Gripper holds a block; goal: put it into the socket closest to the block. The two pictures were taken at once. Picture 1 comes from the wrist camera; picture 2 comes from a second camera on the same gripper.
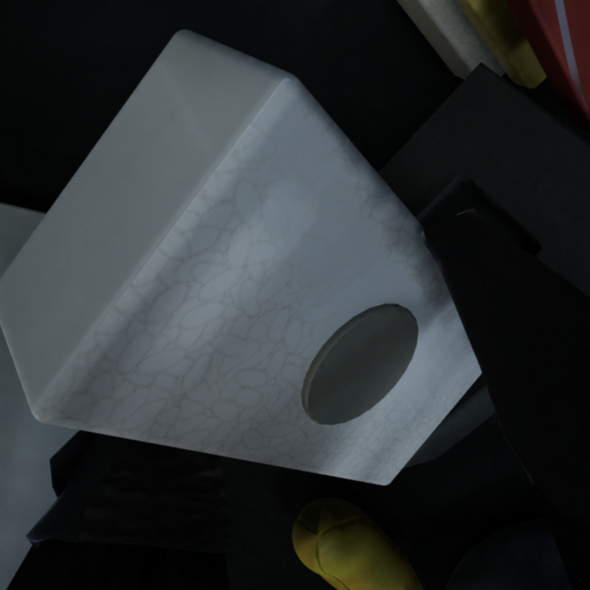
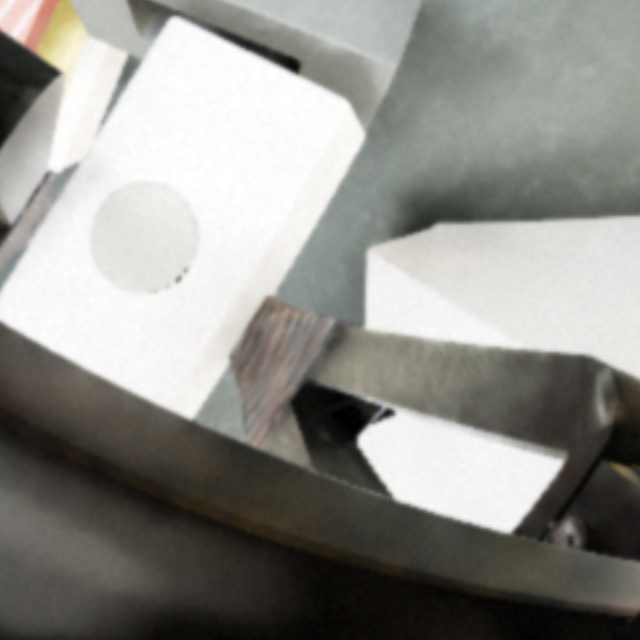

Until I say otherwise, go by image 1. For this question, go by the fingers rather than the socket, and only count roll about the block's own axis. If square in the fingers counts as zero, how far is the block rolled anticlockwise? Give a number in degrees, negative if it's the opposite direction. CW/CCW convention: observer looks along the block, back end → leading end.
34
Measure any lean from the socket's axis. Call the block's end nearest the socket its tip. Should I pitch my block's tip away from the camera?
Yes.
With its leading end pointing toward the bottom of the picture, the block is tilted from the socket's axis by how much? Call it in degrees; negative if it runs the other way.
11
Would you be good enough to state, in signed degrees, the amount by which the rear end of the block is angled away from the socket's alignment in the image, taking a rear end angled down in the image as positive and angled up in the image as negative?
-11°
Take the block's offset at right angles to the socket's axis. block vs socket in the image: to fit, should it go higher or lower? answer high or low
high
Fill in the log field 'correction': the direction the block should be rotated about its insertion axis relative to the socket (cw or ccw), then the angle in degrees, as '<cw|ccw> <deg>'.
cw 13
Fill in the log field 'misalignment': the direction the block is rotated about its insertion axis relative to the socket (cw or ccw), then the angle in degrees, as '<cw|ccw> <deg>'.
ccw 13
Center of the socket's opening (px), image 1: x=430, y=274
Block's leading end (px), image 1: x=408, y=376
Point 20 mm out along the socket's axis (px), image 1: x=391, y=253
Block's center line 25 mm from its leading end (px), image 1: x=346, y=340
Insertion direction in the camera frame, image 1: [0.55, 0.15, 0.82]
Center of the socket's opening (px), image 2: x=212, y=48
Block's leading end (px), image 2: x=272, y=73
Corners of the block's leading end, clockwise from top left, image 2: x=170, y=11, x=352, y=100, x=369, y=133, x=210, y=53
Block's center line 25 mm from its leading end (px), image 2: x=200, y=194
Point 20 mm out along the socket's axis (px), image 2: x=168, y=132
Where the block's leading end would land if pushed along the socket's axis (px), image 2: x=284, y=47
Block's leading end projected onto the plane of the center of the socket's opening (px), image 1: x=419, y=377
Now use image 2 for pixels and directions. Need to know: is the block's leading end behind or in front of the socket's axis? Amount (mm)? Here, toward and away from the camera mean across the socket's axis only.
17.4 mm in front
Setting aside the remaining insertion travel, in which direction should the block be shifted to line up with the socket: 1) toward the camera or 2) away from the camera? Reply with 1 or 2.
2
